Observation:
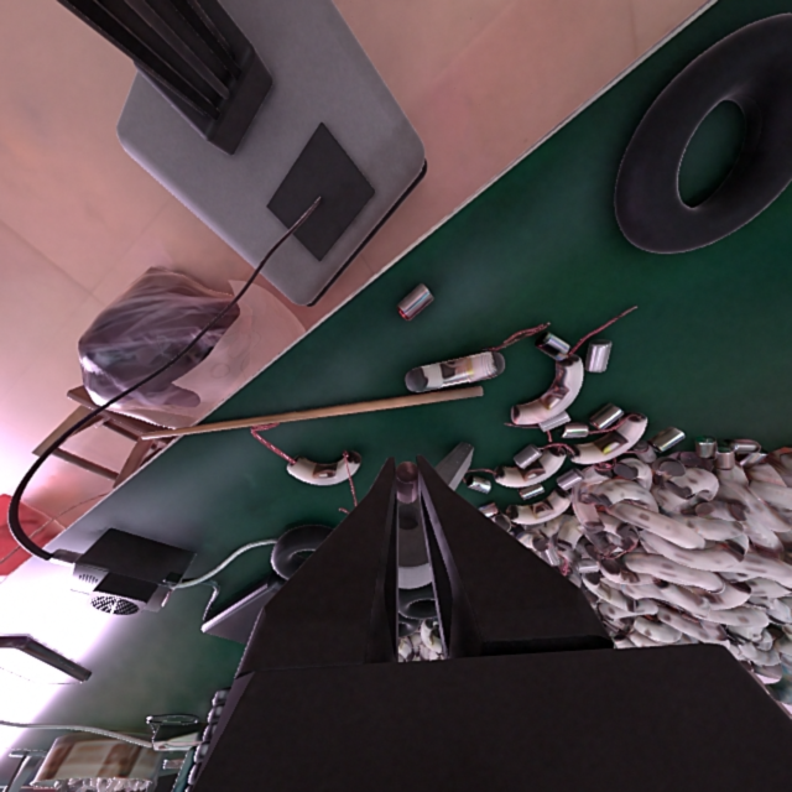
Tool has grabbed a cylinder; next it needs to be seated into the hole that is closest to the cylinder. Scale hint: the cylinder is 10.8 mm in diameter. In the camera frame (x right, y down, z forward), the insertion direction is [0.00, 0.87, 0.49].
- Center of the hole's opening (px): (406, 516)
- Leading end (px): (406, 492)
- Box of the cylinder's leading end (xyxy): [395, 482, 417, 503]
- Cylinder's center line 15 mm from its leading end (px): (407, 475)
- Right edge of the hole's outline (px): (420, 517)
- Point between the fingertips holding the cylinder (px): (406, 466)
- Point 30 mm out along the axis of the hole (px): (408, 479)
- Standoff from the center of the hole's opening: 2.62 cm
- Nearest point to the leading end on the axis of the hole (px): (408, 484)
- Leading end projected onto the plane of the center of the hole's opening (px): (405, 525)
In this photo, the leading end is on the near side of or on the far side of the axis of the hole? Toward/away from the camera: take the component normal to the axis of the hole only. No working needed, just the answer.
Near side
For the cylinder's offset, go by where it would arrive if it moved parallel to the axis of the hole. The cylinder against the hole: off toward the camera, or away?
toward the camera
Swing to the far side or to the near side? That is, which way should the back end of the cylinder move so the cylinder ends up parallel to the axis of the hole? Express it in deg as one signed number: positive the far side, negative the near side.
10
